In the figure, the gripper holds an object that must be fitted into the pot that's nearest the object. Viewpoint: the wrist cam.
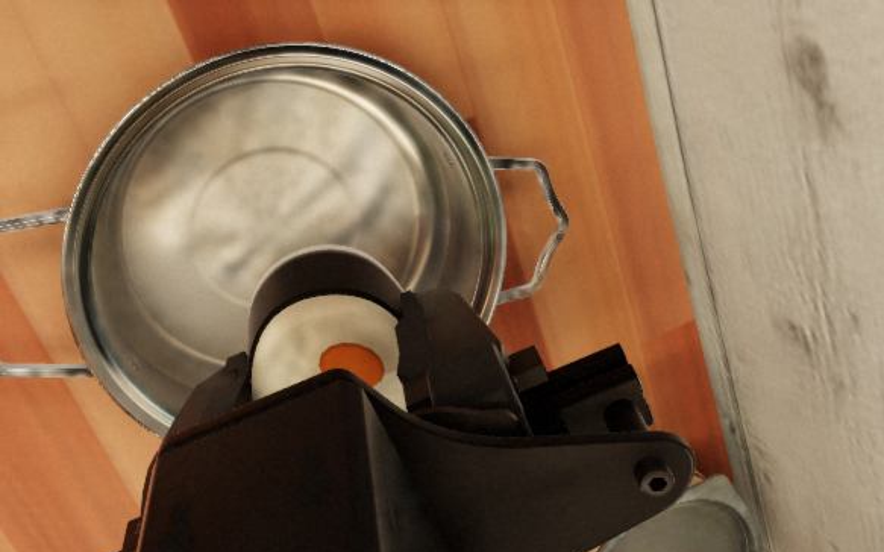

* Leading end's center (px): (334, 325)
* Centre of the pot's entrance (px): (301, 269)
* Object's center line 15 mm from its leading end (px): (339, 362)
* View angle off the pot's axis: 23 degrees
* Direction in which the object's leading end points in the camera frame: [-0.20, -0.46, 0.87]
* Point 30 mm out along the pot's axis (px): (335, 319)
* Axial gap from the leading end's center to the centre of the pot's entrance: 20.1 mm
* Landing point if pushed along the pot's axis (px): (312, 292)
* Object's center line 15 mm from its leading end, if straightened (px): (353, 354)
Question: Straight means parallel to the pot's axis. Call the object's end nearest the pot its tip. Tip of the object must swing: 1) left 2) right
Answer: 1
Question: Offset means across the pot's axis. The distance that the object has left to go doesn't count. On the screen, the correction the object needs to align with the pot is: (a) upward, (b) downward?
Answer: (a) upward
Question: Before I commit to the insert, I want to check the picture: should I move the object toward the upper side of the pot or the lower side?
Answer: Move it toward the upper side in the picture.
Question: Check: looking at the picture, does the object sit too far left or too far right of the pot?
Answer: Too far right
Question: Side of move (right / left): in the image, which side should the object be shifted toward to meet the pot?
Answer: Left
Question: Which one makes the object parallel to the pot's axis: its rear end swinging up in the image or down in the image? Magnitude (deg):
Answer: Up, 6 degrees
